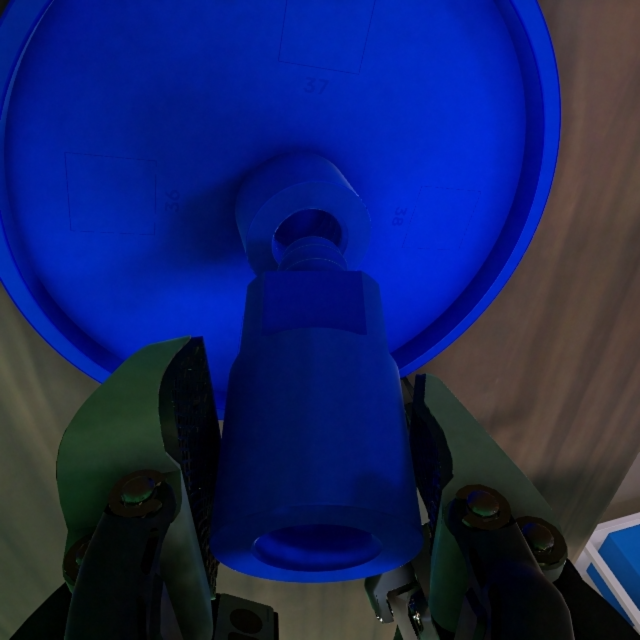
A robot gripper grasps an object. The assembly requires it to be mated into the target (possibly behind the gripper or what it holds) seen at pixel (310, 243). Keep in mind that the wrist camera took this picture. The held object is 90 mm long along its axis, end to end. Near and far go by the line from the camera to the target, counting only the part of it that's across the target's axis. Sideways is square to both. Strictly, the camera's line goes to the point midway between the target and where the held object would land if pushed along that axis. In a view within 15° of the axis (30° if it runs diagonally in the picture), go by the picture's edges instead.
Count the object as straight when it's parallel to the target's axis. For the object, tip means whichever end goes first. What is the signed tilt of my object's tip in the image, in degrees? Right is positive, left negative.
16°
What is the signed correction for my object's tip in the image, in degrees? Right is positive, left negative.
-16°
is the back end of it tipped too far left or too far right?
left
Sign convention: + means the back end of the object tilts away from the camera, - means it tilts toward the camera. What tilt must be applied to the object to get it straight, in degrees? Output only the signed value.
-3
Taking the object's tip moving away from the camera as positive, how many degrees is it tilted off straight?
-3°
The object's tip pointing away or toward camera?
toward
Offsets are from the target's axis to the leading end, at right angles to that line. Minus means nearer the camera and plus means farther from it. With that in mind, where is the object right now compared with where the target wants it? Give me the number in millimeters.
-3 mm
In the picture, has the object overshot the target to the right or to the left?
It has overshot to the left.
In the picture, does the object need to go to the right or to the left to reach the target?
It needs to go to the right.
